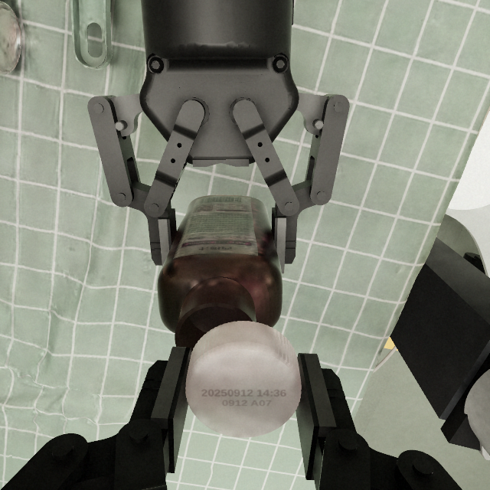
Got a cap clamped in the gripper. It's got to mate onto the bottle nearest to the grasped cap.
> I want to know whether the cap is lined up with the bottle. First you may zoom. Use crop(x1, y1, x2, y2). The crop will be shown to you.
crop(160, 240, 390, 470)
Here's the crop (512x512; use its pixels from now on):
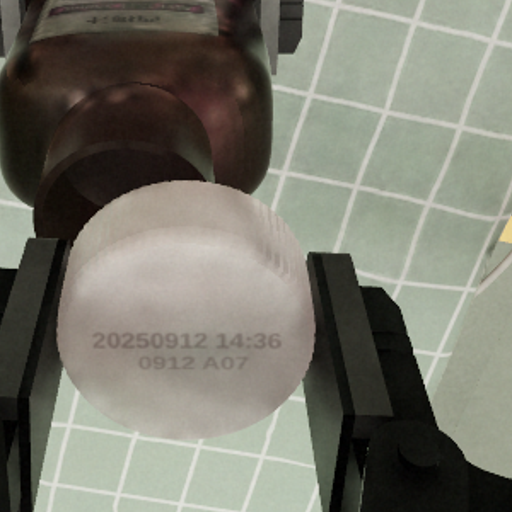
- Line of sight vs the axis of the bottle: 35 degrees
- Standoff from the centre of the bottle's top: 14.7 mm
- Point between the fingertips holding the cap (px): (186, 309)
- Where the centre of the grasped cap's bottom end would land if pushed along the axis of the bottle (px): (186, 231)
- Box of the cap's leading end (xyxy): [66, 178, 306, 375]

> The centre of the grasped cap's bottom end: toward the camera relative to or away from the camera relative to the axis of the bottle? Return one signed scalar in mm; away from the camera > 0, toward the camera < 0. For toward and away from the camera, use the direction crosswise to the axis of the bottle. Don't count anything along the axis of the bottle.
1.9

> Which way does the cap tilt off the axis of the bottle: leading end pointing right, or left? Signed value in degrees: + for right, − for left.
1
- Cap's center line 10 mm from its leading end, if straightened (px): (187, 322)
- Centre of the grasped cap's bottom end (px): (186, 282)

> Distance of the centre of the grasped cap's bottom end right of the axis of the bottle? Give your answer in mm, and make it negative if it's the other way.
11.4

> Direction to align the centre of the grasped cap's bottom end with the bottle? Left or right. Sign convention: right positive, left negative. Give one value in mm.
-11.4
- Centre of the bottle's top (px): (125, 221)
